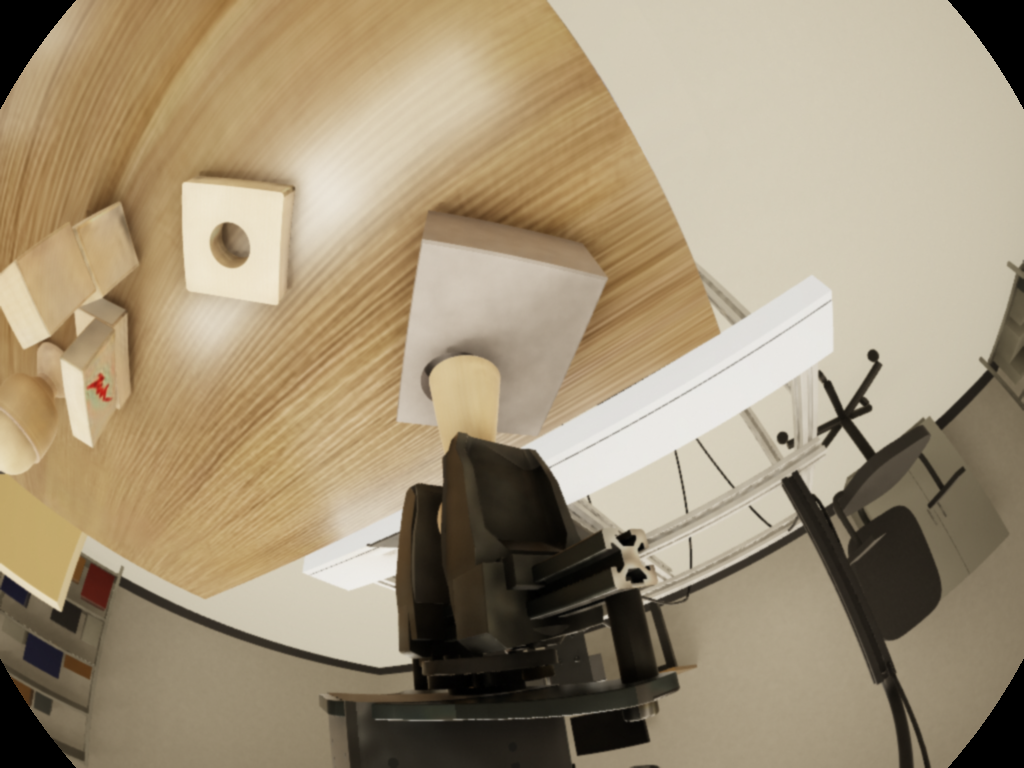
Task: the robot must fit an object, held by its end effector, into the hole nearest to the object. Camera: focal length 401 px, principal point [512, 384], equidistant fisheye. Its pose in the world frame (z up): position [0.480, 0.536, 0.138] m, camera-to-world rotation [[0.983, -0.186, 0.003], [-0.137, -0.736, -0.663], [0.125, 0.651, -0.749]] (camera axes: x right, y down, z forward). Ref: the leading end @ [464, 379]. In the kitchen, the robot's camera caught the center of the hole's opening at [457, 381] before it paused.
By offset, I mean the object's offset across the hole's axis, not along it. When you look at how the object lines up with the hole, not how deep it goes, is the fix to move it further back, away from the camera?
Yes
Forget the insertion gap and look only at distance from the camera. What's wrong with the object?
Too close to the camera.
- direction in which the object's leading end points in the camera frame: [-0.12, -0.76, 0.64]
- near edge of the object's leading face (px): [463, 354]
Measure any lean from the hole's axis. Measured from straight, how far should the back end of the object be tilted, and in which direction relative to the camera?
8.8°, toward the camera
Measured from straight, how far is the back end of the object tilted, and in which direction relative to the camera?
8.8°, away from the camera
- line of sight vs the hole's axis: 40.3°
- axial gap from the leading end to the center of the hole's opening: 5 mm
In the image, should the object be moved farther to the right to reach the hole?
No
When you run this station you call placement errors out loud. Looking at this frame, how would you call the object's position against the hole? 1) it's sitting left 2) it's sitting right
2
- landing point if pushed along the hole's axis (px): [464, 371]
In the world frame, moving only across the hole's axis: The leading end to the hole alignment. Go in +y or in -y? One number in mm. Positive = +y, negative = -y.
-4
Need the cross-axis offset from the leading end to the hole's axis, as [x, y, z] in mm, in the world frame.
[-3.4, -4.2, 0.0]
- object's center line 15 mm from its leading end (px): [467, 415]
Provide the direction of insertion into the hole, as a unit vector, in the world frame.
[0.00, 0.00, -1.00]
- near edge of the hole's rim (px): [456, 351]
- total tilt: 8.8°
